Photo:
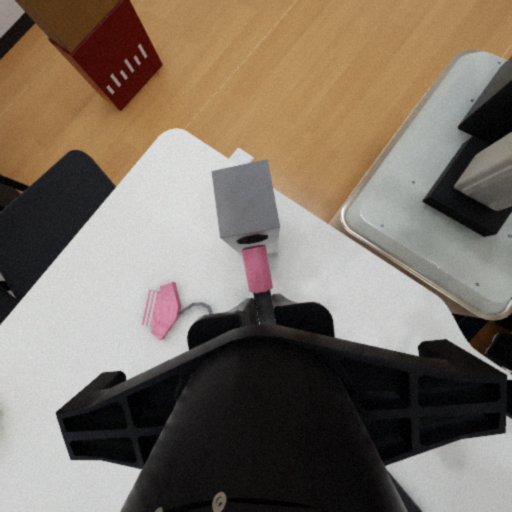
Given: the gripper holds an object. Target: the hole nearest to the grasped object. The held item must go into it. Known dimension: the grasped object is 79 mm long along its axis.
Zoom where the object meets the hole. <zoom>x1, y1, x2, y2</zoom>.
<zoom>150, 200, 300, 350</zoom>
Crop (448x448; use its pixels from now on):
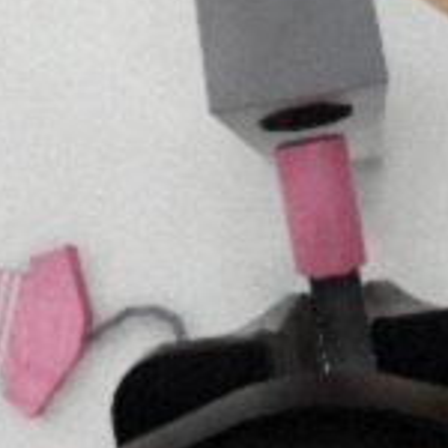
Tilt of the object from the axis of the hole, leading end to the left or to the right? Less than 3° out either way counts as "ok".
ok
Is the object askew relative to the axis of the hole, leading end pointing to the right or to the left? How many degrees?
Left, 1°
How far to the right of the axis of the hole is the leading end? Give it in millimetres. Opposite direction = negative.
0.1
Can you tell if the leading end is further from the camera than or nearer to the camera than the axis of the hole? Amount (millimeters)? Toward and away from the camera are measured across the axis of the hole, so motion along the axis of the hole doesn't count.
Hard to tell from this view: somewhere between 5.0 mm nearer and 8.0 mm further. I'd look again from closer, or from another side.
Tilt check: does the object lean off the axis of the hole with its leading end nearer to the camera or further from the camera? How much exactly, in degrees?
Nearer, 16°
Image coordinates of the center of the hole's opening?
[305, 118]
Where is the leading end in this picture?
[309, 139]
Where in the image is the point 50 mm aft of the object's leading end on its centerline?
[342, 319]
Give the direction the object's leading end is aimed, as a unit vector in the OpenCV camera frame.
[-0.18, -0.98, -0.12]
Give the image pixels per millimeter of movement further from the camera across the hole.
1.0
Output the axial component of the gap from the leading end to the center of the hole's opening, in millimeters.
4.5 mm
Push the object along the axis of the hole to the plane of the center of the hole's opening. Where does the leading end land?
[306, 123]
